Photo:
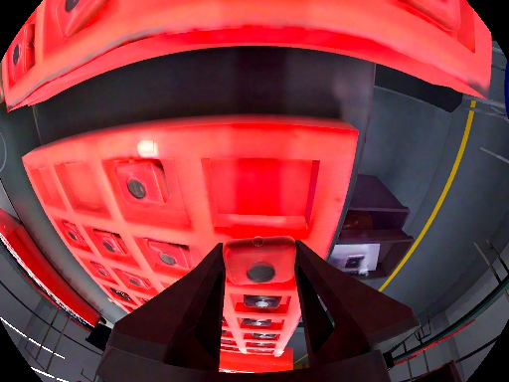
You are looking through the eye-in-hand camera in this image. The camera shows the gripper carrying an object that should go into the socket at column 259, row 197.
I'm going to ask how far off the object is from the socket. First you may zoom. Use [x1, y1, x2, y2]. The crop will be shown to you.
[120, 110, 320, 310]
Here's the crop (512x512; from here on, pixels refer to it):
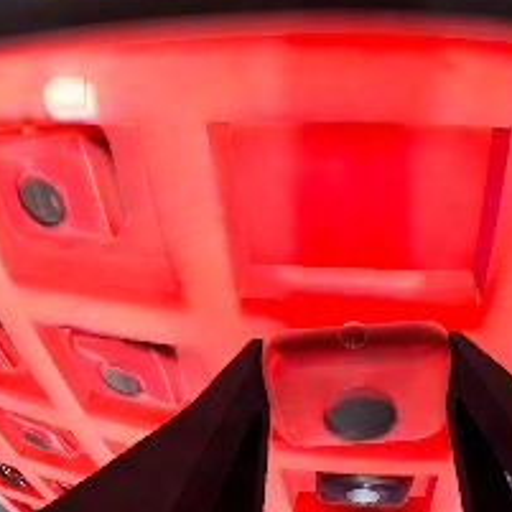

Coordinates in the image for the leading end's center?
(357, 376)

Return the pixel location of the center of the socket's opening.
(357, 223)

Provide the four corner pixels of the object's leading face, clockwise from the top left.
(257, 327), (448, 313), (441, 414), (281, 425)

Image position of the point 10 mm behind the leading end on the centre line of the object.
(359, 408)

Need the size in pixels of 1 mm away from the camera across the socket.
3.8

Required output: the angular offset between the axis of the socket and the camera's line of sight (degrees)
35

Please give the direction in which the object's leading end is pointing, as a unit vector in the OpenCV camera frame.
[-0.02, -0.45, 0.89]

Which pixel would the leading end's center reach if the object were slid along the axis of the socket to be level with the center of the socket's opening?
(361, 326)

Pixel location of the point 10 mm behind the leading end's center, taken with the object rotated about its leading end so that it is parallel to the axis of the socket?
(355, 411)

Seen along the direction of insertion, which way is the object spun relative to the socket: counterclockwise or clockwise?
It's spun counterclockwise.

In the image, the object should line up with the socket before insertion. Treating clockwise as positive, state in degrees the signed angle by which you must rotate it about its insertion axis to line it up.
+4°

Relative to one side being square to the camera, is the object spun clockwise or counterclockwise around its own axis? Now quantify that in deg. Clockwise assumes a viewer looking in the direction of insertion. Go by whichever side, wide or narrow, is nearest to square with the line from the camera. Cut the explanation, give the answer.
1° counterclockwise

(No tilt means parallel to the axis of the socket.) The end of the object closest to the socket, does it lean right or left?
It leans left.

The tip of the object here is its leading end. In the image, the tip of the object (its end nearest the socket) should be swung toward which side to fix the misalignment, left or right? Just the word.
right

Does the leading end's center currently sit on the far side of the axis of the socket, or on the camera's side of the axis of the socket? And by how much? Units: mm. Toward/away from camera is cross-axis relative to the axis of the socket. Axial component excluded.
32.1 mm to the far side

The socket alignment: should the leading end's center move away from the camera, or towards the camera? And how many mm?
32.1 mm towards

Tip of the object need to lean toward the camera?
Yes

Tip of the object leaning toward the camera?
No

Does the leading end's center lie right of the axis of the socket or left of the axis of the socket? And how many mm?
2.8 mm right

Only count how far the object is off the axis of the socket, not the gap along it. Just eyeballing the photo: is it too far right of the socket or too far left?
It's too far right.

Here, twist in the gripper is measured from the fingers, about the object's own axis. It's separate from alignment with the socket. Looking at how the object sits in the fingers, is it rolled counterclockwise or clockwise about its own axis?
counterclockwise
